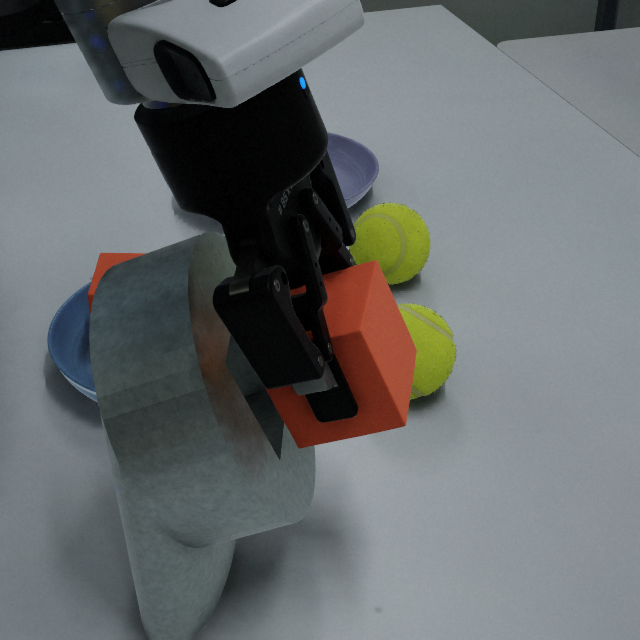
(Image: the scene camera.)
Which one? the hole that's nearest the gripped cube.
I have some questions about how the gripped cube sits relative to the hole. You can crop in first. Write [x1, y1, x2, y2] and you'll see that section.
[160, 210, 450, 500]
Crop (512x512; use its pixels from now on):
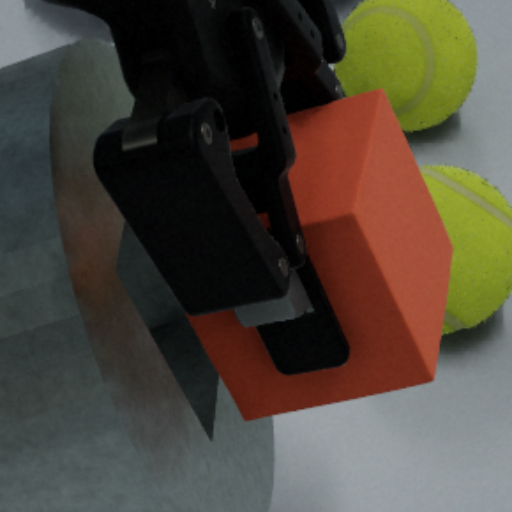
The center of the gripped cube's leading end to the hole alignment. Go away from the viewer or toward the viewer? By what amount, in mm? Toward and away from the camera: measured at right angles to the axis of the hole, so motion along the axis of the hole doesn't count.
0.9 mm away
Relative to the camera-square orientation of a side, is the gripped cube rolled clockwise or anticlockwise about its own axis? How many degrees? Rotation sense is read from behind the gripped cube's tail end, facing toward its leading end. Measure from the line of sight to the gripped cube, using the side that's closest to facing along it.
34° anticlockwise
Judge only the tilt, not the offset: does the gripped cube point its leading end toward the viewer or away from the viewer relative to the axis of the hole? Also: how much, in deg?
7° away
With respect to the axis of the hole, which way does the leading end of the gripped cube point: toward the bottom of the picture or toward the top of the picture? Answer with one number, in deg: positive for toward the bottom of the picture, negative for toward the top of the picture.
-4
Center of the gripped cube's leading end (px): [222, 277]
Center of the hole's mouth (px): [175, 289]
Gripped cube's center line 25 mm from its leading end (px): [299, 259]
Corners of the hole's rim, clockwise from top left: [140, 141], [226, 305], [212, 443], [114, 270]
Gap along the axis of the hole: 15.3 mm
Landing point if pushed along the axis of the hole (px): [175, 292]
